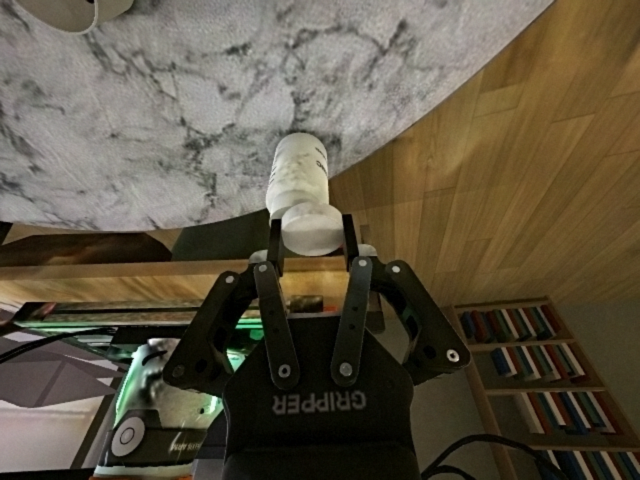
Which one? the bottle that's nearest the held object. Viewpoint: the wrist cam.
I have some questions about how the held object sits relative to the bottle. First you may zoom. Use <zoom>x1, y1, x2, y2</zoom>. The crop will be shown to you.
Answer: <zoom>250, 160, 410, 320</zoom>
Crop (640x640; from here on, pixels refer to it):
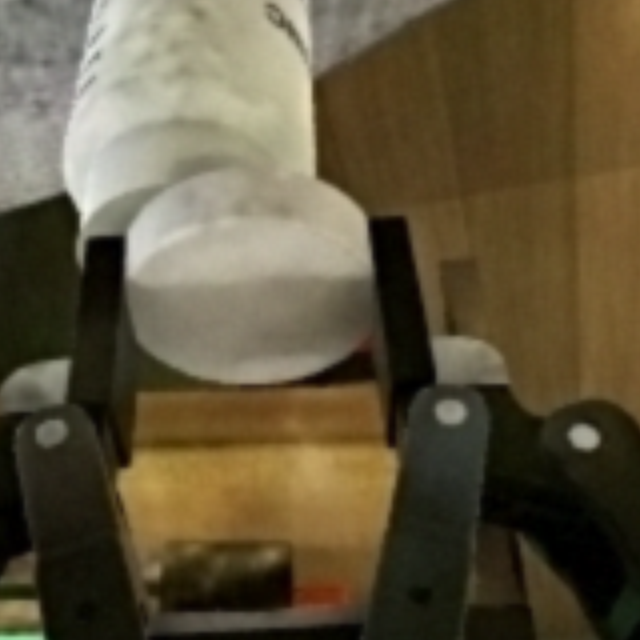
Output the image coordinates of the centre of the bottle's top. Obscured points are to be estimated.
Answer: (183, 261)
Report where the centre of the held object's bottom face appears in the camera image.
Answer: (251, 259)
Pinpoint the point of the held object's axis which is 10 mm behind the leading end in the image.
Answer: (251, 300)
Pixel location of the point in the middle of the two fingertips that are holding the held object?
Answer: (251, 255)
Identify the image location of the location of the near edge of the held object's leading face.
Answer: (260, 165)
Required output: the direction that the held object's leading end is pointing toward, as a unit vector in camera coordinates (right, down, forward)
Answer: [-0.03, -0.78, 0.62]
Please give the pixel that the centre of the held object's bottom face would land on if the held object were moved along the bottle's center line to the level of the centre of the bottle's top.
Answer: (251, 248)
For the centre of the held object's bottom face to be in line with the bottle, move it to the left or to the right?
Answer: left
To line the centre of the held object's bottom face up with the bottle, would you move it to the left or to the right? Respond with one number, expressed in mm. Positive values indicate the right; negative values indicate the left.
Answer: -12.8
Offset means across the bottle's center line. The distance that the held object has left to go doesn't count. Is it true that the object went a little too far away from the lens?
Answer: No
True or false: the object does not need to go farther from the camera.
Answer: False
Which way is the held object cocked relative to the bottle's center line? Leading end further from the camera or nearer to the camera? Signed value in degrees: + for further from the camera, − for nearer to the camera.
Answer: 0.4
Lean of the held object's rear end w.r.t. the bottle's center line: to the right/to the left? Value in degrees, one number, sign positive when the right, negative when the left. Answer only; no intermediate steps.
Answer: 1.4
